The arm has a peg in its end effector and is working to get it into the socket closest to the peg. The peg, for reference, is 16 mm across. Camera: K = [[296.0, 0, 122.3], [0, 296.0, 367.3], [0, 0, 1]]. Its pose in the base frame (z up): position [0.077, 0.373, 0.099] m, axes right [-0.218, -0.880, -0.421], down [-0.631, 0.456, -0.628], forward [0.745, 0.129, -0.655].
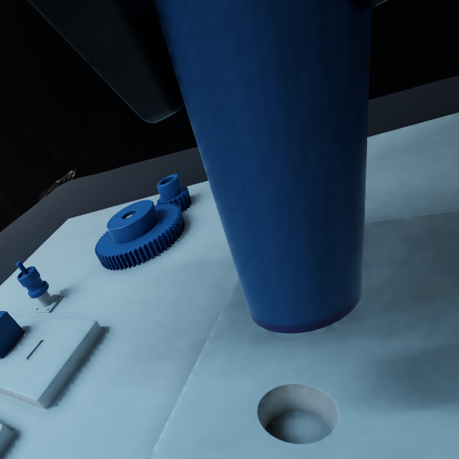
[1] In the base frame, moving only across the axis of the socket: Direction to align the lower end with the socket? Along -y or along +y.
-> +y

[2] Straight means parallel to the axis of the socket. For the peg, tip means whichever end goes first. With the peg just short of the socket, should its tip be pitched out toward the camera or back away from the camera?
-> Out toward the camera

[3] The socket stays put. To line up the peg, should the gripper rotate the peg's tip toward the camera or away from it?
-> Rotate the tip 2° toward the camera.

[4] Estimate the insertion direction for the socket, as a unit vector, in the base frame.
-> [0.00, 0.00, -1.00]

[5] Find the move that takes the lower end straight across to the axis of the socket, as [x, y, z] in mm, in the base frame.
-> [0.3, 2.1, 0.0]

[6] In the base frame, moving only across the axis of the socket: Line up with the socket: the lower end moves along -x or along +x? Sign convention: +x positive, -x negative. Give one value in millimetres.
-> 0.3

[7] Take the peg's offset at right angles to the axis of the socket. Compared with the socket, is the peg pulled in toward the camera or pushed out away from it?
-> Pushed out

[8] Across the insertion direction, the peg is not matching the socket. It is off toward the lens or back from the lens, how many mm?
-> Back from the lens, 0.8 mm.

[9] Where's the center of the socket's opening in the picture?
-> (295, 411)

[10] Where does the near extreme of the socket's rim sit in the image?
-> (296, 443)

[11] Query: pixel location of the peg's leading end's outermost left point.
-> (249, 308)

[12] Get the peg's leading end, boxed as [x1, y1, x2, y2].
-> [249, 266, 361, 335]

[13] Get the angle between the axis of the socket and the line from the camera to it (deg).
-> 32 degrees

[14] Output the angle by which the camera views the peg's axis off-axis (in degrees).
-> 48 degrees

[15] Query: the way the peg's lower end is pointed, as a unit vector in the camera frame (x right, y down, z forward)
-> [0.49, 0.59, 0.64]

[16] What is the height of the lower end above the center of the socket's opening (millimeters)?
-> 34.0 mm

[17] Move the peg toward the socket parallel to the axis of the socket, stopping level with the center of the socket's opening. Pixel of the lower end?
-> (304, 408)

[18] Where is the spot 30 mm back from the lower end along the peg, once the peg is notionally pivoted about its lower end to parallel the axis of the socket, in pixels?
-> (291, 66)
